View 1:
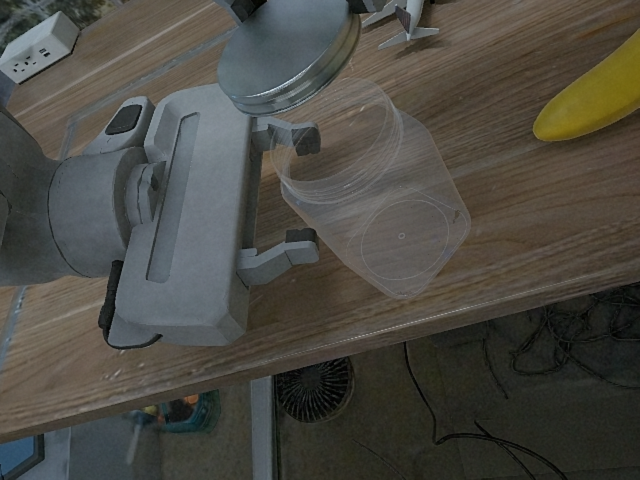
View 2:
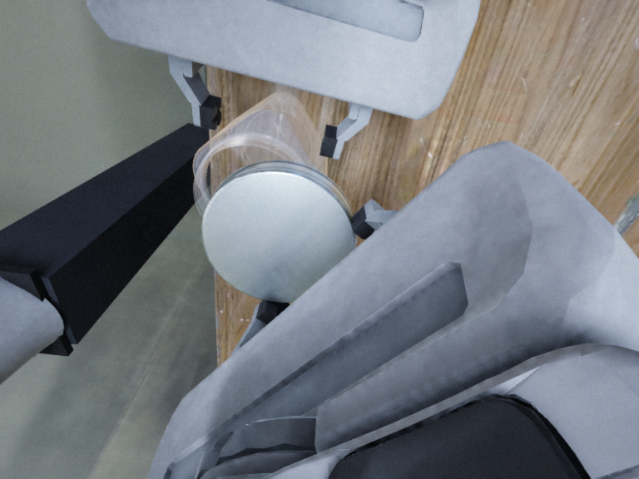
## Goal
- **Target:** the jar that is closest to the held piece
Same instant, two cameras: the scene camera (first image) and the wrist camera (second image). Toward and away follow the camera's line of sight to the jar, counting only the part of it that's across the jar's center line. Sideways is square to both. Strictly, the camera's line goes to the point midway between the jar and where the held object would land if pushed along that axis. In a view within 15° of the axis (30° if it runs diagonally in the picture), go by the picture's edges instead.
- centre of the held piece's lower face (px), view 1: (293, 57)
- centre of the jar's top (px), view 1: (326, 127)
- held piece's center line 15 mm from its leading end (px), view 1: (278, 36)
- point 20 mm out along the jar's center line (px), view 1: (309, 104)
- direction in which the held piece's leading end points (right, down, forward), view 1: [0.48, 0.48, 0.73]
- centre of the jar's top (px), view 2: (251, 201)
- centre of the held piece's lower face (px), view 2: (282, 231)
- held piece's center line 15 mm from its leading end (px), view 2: (278, 245)
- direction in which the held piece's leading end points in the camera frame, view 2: [0.02, -0.52, 0.85]
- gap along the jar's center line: 34.1 mm
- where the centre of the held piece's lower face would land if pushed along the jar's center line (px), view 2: (288, 205)
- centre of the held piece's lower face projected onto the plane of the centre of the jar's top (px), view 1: (321, 99)

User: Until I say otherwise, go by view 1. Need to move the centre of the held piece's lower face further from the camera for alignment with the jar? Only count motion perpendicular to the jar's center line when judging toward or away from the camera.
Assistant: no

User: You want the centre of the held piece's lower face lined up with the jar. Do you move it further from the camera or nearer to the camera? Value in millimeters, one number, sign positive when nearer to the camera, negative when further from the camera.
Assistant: 23.9

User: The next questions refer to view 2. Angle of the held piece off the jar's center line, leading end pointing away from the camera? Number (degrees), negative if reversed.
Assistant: 1
